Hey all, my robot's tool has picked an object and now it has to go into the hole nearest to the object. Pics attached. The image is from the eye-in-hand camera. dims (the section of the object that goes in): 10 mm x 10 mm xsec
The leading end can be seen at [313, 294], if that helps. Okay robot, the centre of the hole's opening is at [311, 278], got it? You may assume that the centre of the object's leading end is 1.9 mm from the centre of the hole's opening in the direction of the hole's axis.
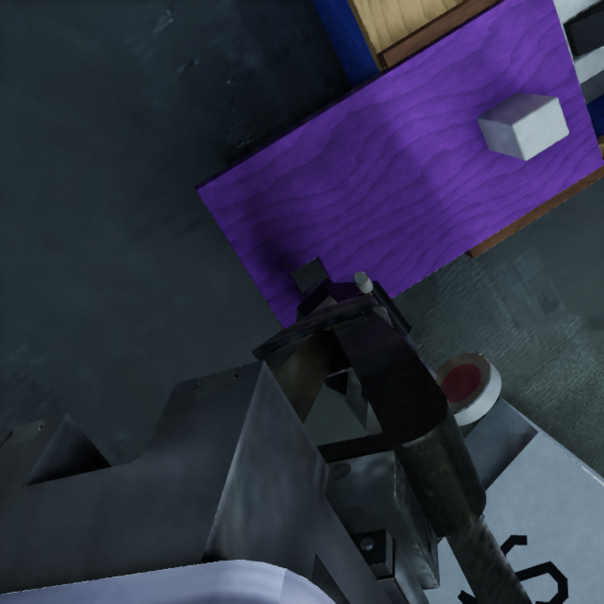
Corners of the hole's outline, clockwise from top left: [290, 274], [318, 256], [332, 283], [305, 300]
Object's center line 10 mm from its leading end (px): [321, 304]
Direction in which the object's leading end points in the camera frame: [-0.27, -0.35, 0.90]
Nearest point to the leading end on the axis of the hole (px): [313, 280]
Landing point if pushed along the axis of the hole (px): [312, 292]

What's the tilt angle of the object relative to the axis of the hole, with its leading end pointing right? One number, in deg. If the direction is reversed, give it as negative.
0

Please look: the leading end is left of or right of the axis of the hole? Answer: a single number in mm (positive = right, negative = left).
0.2

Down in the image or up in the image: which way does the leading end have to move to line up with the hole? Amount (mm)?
5.4 mm up

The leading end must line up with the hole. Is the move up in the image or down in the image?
Up

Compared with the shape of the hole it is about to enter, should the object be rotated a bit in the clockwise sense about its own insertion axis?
Yes

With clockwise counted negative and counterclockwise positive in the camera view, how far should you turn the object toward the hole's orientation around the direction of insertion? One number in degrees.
-13°
